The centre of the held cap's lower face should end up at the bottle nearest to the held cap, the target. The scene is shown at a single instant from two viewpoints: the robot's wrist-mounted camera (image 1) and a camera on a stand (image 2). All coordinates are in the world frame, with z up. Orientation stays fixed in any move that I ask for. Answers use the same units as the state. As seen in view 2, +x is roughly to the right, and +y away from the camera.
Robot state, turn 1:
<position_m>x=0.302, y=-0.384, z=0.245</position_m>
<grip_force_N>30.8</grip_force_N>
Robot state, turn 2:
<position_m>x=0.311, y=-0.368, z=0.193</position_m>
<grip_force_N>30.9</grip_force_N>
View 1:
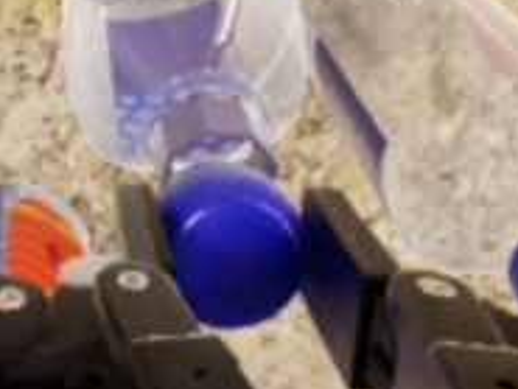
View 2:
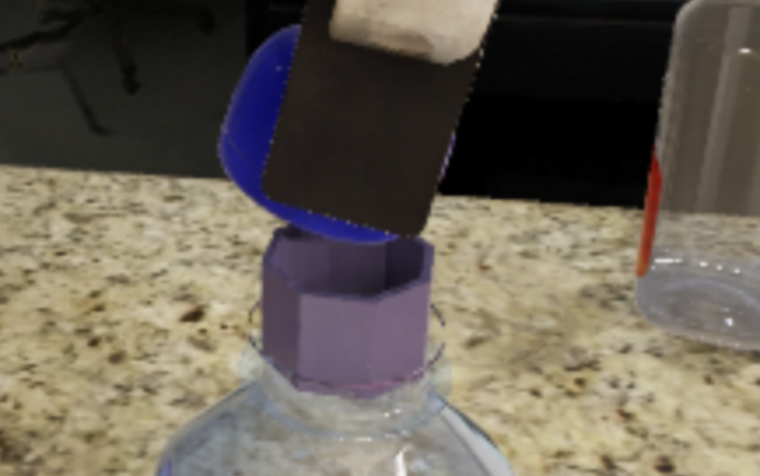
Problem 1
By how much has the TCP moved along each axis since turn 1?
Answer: x=0.009, y=0.016, z=-0.052

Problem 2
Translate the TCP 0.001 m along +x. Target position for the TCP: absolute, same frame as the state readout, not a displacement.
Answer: x=0.312, y=-0.368, z=0.193
